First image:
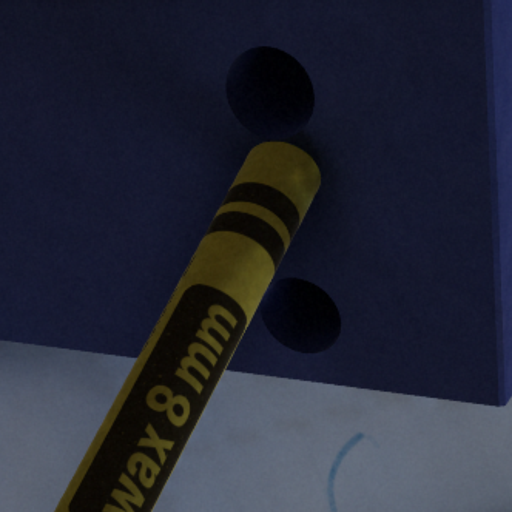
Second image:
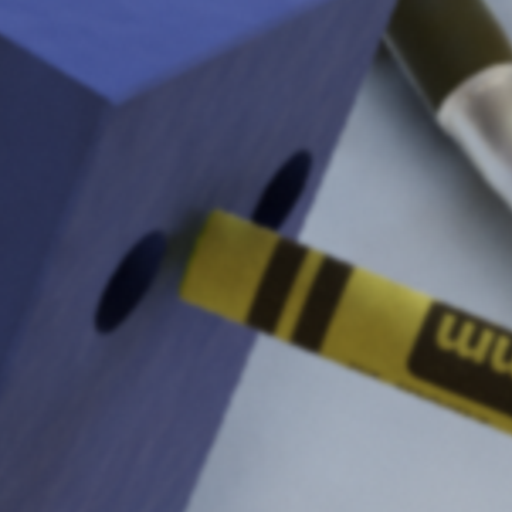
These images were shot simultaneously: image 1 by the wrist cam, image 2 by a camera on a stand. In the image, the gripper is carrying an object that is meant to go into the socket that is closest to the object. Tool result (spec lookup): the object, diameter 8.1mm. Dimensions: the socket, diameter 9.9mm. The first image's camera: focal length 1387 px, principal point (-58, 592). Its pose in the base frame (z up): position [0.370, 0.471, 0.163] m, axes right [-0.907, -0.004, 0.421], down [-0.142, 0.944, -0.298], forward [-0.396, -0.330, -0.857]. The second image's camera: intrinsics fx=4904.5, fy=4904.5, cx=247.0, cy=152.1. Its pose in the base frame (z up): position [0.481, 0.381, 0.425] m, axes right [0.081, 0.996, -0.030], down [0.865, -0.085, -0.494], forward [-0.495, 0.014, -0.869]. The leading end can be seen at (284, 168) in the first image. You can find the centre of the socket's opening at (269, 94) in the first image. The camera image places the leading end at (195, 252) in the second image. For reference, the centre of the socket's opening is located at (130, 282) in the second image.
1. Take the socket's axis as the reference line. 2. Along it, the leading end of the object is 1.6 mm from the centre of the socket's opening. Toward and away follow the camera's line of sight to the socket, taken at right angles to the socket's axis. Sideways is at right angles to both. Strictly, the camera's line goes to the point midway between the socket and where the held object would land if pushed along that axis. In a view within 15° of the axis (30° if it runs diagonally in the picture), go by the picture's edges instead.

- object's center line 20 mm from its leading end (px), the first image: (207, 313)
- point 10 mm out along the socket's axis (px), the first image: (222, 139)
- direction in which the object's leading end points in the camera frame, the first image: [0.46, -0.82, 0.33]
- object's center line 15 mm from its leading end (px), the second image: (362, 321)
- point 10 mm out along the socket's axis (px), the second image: (229, 343)
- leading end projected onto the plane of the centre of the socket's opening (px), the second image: (179, 242)
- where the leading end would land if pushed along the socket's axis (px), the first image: (291, 161)
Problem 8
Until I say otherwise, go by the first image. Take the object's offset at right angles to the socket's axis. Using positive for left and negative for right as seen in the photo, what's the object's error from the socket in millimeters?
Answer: -6.6 mm
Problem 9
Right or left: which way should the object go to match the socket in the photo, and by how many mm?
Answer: Left, 6.6 mm
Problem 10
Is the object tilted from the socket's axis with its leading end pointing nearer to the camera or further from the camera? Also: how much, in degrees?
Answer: nearer, 9.9°
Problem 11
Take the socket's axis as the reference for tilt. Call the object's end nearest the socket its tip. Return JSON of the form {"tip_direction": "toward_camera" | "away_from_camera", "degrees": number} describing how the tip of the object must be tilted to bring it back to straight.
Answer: {"tip_direction": "away_from_camera", "degrees": 9.9}
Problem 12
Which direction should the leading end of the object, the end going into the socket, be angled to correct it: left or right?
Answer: right
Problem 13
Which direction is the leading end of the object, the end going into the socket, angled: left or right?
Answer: left
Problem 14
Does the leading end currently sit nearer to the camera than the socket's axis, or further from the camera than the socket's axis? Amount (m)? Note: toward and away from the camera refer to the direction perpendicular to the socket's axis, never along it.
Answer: further, 0.0036 m
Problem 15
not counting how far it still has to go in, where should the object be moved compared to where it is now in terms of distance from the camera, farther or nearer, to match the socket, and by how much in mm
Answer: nearer, 3.6 mm
